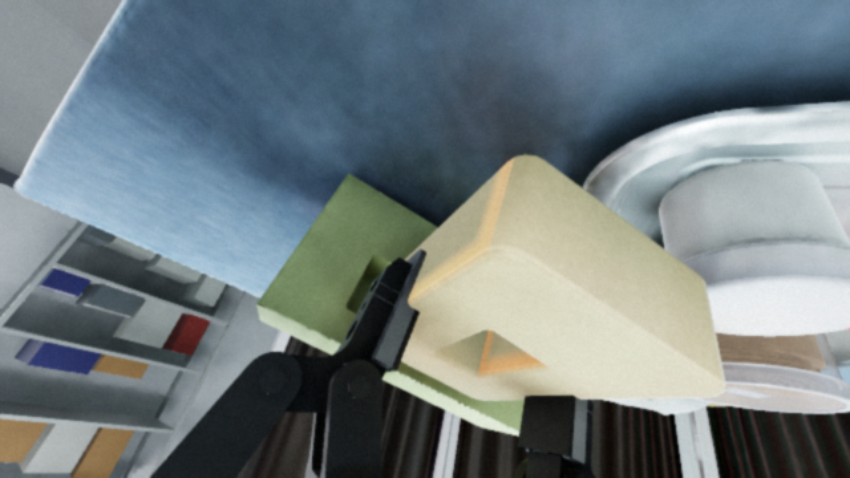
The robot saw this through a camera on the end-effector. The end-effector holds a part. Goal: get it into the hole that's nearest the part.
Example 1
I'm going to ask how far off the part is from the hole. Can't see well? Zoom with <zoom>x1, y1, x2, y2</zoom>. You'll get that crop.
<zoom>270, 18, 730, 478</zoom>
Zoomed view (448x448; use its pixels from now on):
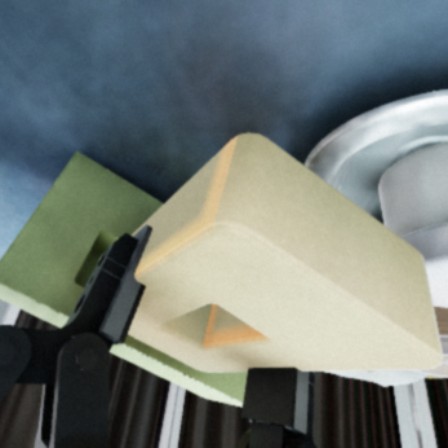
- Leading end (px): (154, 313)
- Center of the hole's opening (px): (146, 285)
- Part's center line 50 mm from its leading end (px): (217, 294)
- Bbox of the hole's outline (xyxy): [72, 228, 208, 344]
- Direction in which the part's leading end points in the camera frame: [-0.45, 0.40, 0.80]
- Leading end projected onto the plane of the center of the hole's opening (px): (151, 314)
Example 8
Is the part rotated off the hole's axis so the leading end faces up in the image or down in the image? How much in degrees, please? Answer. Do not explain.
Down, 1.0°
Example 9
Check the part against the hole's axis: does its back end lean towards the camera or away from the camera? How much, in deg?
Away, 3.9°
